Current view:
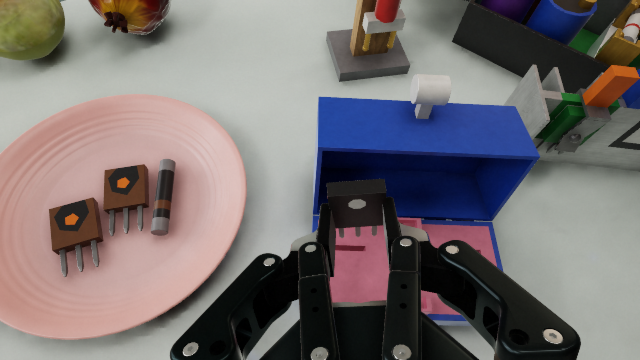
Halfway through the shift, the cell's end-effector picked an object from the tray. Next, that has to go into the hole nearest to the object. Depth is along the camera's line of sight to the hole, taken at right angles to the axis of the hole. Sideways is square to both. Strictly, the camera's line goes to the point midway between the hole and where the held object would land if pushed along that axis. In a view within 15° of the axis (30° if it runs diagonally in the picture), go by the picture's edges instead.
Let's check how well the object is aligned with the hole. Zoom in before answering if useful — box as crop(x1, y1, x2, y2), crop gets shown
crop(310, 150, 450, 290)
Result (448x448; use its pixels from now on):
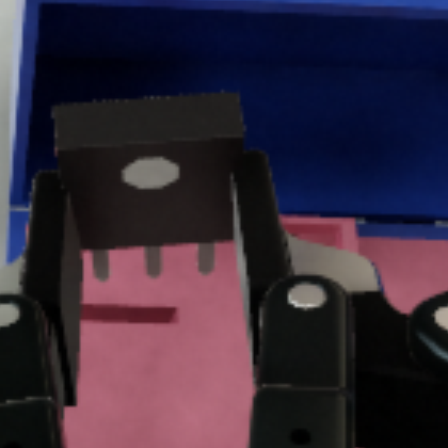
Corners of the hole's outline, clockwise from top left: x=66, y=302, x=177, y=306, x=178, y=324, x=66, y=321
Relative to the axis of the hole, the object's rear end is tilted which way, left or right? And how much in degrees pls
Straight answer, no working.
11 deg left
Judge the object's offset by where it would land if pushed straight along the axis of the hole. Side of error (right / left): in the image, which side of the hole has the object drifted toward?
Right
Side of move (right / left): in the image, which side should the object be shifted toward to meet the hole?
Left
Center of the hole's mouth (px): x=122, y=313
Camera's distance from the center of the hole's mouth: 27.3 cm
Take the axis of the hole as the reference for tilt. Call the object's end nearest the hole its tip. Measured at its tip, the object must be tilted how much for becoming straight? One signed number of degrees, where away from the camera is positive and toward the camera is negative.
+3°
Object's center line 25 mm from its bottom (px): x=151, y=211
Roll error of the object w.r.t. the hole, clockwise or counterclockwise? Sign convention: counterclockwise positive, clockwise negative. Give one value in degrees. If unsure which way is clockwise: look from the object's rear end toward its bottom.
+2
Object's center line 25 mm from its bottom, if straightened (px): x=174, y=226
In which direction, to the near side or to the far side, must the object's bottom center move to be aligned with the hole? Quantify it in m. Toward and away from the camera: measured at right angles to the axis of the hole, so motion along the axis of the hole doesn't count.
0.0032 m to the far side
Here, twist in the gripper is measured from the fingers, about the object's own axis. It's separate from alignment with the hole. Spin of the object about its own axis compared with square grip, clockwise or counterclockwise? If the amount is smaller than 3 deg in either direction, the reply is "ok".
ok
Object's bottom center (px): x=154, y=276
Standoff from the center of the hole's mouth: 0.0345 m
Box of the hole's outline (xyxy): [66, 302, 178, 324]
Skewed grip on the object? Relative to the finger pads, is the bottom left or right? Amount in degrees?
3 deg left
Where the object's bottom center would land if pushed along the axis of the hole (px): x=131, y=332
